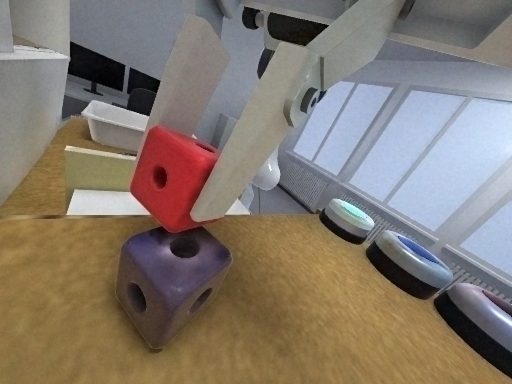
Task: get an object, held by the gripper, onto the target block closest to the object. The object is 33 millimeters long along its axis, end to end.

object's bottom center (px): (178, 208)
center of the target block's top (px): (185, 246)
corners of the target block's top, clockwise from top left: (121, 237), (191, 214), (236, 253), (175, 301)
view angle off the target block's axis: 45°
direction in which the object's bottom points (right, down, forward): [-0.47, 0.85, 0.24]
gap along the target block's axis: 4.7 mm
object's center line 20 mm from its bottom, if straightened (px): (188, 173)
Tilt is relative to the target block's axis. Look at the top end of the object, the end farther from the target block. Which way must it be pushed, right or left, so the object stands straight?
Left
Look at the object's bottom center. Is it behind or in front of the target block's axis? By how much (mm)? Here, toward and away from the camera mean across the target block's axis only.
19.0 mm behind
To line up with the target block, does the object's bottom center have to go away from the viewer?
no
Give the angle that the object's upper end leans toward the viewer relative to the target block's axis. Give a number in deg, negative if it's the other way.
-6
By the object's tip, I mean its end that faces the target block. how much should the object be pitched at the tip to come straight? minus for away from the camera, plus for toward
-6°
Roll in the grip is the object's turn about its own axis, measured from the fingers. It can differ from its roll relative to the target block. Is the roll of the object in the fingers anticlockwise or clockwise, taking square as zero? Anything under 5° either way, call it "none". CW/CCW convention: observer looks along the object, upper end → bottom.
none
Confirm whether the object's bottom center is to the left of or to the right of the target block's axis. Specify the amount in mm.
7.7 mm left
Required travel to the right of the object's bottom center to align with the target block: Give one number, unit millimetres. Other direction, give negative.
7.7
